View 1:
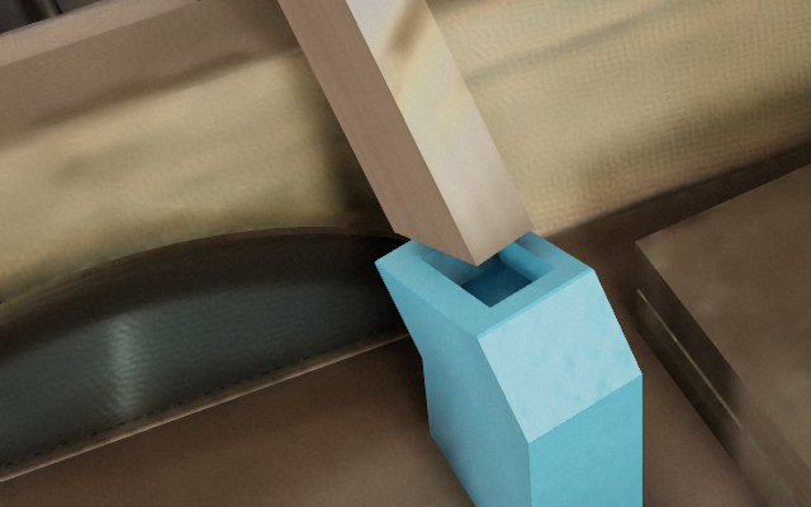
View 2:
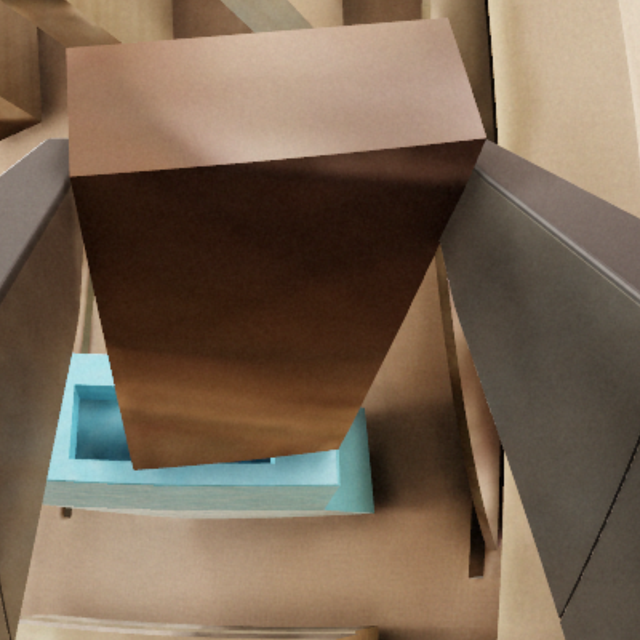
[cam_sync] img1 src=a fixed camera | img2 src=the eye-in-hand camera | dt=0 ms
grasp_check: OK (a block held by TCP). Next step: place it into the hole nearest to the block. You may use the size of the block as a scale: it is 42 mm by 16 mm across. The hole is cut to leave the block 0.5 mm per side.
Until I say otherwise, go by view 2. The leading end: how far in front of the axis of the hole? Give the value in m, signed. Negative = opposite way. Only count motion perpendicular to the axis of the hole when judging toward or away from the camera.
0.0010
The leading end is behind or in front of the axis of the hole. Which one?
In front
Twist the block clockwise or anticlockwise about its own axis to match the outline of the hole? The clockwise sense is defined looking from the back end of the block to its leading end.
Clockwise
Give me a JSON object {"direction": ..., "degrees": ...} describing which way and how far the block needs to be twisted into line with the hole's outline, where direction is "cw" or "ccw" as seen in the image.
{"direction": "cw", "degrees": 6}
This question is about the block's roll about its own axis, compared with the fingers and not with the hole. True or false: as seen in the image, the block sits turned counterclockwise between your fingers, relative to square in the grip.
True
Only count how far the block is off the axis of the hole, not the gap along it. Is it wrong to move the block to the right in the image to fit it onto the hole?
Yes
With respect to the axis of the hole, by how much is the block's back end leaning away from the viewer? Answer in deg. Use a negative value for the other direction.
1
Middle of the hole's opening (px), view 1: [486, 263]
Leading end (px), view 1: [462, 229]
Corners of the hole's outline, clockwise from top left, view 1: [420, 259], [482, 222], [555, 268], [490, 308]
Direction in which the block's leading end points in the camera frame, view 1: [0.42, 0.83, 0.38]
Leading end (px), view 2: [232, 424]
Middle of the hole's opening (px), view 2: [172, 424]
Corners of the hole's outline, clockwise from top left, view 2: [74, 384], [273, 388], [274, 463], [68, 458]
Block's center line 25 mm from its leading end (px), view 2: [237, 387]
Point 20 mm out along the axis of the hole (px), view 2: [171, 396]
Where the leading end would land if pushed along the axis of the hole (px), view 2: [231, 431]
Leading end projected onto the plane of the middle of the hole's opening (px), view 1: [470, 247]
